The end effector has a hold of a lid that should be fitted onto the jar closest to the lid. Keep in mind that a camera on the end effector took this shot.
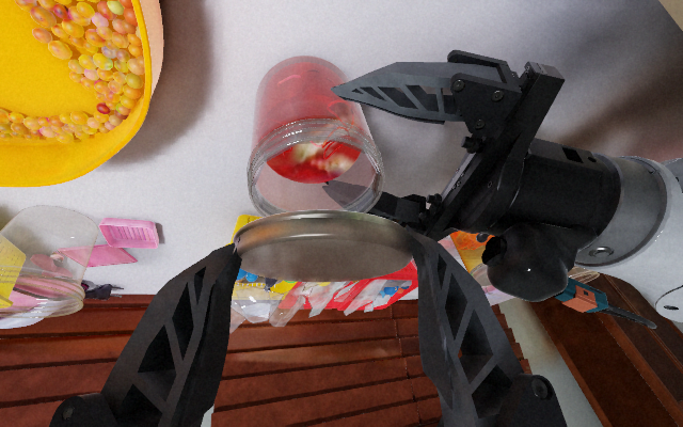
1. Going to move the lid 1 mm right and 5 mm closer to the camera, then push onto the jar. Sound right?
Not yet. That move goes the wrong way. Swing the lid's rear end 8° right and 11° closer to the camera, pivoting on its leading end. Move the lid 1 mm right and 5 mm farther from the camera. Then push it straight on.
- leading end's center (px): [324, 247]
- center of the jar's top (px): [319, 194]
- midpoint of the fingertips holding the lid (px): [324, 230]
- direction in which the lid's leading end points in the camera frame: [-0.02, -0.90, 0.43]
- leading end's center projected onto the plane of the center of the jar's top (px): [316, 189]
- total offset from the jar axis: 5 mm
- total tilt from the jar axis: 14°
